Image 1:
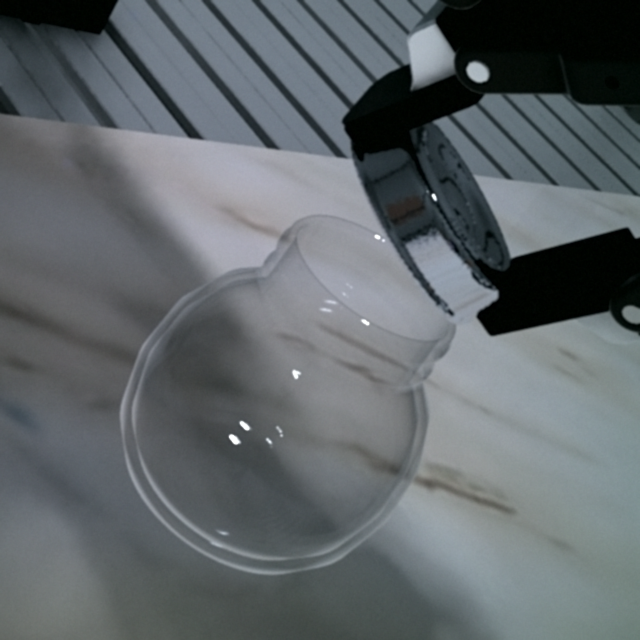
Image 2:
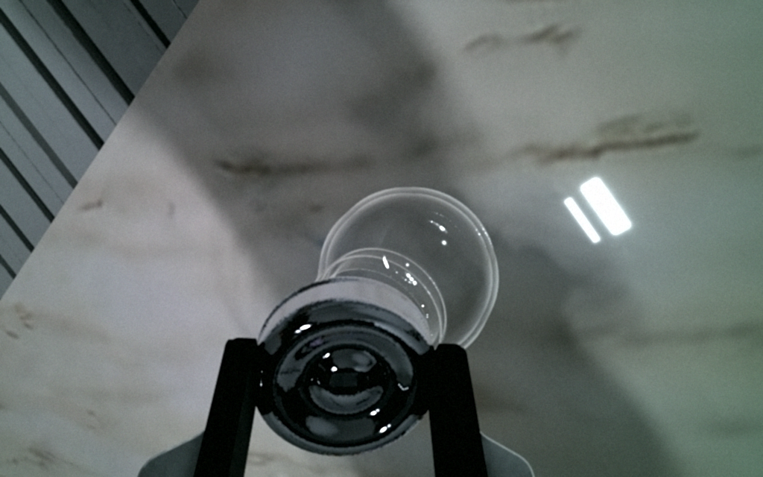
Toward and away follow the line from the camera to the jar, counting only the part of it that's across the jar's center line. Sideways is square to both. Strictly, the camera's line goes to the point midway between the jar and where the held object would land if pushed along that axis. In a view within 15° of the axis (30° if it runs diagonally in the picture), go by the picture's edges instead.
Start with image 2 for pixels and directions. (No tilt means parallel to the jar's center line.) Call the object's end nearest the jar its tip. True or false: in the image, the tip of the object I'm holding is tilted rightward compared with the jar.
False
